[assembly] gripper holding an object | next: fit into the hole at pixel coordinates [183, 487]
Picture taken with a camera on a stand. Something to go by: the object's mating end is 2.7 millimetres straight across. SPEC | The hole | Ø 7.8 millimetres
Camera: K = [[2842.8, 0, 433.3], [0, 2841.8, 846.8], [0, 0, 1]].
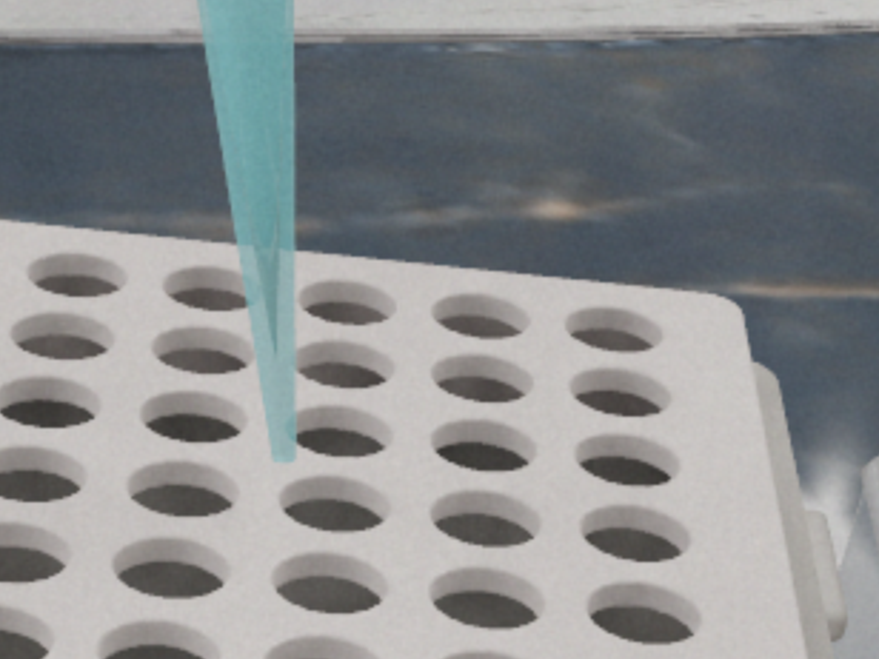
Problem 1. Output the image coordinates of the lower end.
[284, 459]

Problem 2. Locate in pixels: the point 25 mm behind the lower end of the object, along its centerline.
[253, 90]

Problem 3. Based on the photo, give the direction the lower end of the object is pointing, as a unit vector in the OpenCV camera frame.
[0.05, 0.88, 0.46]

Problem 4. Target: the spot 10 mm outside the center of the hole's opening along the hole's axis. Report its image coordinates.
[191, 358]

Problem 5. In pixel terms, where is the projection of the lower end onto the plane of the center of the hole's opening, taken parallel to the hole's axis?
[279, 512]

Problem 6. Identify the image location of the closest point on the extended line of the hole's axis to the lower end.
[186, 434]

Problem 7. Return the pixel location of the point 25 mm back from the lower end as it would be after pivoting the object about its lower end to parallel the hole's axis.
[315, 111]

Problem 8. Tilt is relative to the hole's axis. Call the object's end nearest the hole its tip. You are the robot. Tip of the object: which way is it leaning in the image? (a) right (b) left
a

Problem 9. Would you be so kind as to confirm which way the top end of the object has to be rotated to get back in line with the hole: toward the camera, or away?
Toward

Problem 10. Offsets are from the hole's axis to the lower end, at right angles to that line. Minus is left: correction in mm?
-6.8 mm

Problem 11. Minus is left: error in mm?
6.8 mm

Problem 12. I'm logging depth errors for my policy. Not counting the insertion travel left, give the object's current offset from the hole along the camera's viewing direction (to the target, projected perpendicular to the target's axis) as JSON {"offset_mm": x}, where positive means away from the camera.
{"offset_mm": -2.2}

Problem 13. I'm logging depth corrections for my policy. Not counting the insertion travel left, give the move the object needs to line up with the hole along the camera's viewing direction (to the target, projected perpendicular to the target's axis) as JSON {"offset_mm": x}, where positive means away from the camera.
{"offset_mm": 2.2}
